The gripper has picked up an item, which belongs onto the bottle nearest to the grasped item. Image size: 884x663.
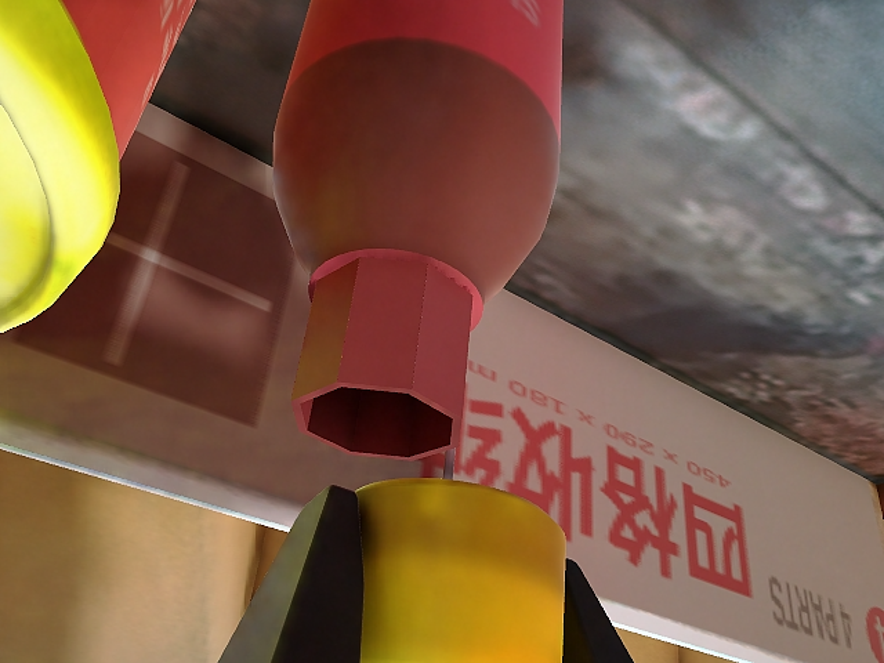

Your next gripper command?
Shift the item 12.6 mm left and 3.6 mm away from the camera. Then slide it straight on.

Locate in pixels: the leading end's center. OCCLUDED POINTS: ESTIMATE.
[449, 517]

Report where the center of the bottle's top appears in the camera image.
[377, 424]

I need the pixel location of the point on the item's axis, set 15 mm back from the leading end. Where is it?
[437, 623]

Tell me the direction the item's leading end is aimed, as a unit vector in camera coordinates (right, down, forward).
[0.11, -0.84, 0.53]

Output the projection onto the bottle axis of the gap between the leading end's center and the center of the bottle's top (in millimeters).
15.1 mm

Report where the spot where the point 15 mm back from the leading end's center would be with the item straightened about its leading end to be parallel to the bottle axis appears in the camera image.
[439, 623]

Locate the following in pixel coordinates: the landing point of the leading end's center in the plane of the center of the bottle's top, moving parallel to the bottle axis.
[457, 424]
